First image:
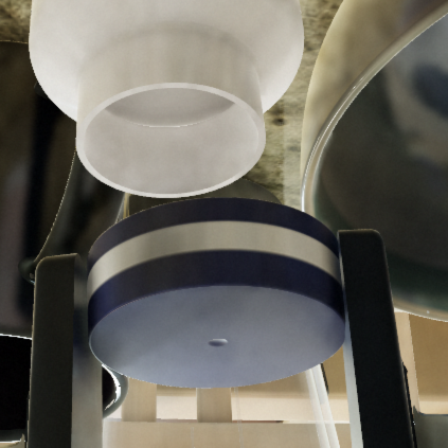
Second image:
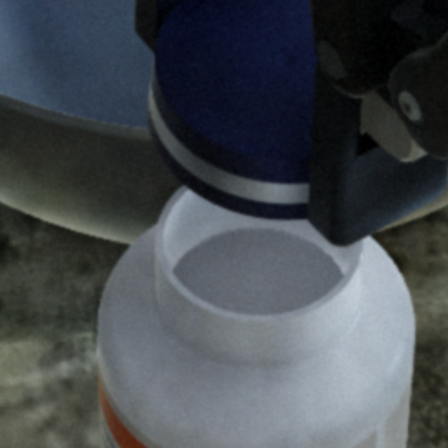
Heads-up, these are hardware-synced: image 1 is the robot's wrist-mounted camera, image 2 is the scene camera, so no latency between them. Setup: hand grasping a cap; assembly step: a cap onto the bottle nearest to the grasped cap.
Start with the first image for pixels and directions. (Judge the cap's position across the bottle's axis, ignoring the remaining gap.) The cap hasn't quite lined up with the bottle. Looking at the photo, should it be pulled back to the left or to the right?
It should be pulled back to the left.

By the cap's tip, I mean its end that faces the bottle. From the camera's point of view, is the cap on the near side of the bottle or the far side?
The far side.

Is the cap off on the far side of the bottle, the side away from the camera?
Yes

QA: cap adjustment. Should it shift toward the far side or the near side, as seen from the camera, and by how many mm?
Near side, 7.1 mm
